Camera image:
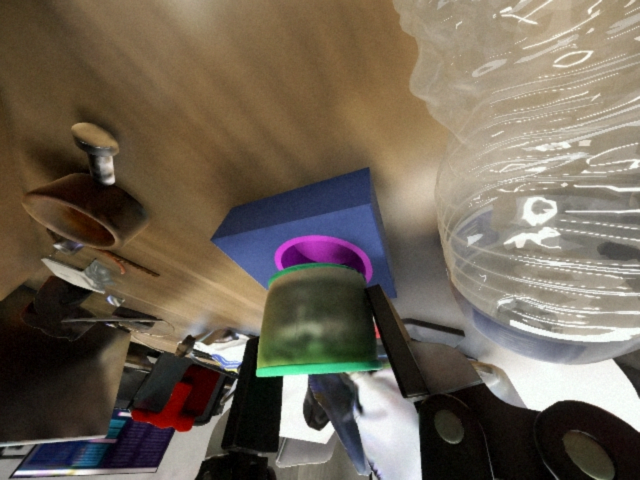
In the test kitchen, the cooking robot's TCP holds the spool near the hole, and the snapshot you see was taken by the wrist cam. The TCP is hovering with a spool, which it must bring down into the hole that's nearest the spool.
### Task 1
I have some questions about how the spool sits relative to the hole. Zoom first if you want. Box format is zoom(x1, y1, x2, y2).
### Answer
zoom(180, 110, 450, 380)
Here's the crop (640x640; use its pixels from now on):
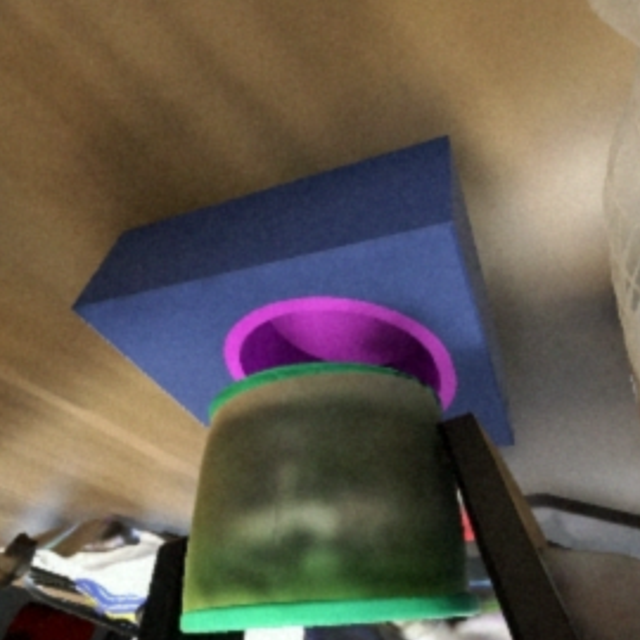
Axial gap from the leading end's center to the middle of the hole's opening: 16 mm
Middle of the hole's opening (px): (339, 379)
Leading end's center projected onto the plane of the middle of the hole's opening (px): (337, 357)
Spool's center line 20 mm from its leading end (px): (331, 519)
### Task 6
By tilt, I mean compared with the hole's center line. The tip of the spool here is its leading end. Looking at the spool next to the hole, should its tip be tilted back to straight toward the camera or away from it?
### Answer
Its tip should be tilted back away from the camera.
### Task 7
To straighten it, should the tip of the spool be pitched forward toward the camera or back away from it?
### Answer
The tip should be pitched back away from the camera.
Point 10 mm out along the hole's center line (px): (334, 415)
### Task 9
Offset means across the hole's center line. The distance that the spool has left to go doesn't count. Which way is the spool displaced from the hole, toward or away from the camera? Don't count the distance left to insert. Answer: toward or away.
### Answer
toward
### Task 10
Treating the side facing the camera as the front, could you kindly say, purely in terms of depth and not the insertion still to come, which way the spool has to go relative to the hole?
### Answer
Toward the back
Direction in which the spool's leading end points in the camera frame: [-0.04, -0.81, 0.59]
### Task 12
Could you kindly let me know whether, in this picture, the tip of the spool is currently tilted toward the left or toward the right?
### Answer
The tip is tilted toward the left.
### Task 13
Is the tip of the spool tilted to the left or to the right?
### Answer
The tip is tilted to the left.
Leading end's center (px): (327, 418)
